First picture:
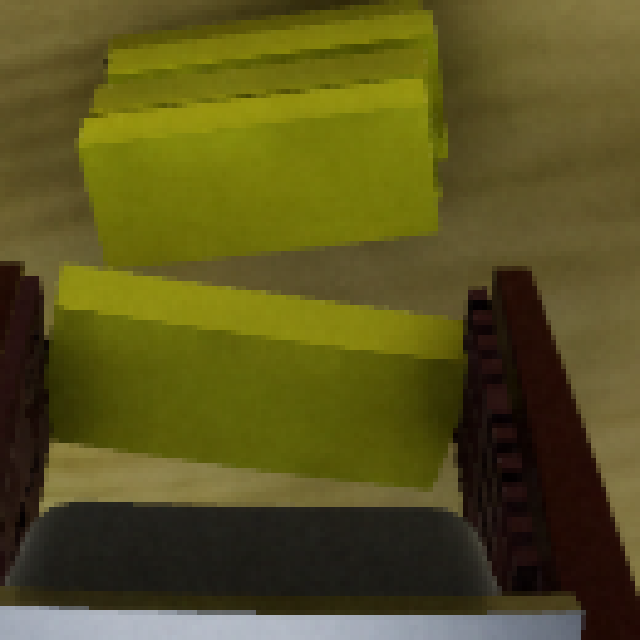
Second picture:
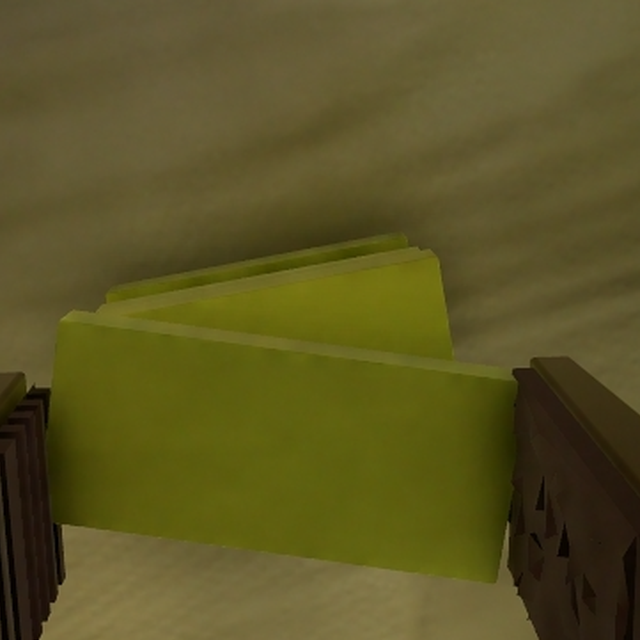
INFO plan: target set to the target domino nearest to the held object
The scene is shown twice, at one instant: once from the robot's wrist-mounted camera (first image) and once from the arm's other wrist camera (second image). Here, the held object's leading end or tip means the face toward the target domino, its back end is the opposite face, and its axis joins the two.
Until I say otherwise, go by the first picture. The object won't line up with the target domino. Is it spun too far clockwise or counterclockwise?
It's spun 18° too far clockwise.
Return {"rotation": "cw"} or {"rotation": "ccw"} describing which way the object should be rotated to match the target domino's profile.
{"rotation": "ccw"}
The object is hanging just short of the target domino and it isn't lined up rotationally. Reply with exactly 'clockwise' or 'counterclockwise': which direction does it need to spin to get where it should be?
counterclockwise
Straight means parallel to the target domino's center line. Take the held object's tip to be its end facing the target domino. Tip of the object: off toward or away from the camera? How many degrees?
Toward, 2°
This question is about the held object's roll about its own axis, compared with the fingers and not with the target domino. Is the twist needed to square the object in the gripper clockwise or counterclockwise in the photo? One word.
counterclockwise
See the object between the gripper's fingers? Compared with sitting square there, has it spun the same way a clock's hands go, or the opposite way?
It has spun the same way as a clock's hands, by 9°.
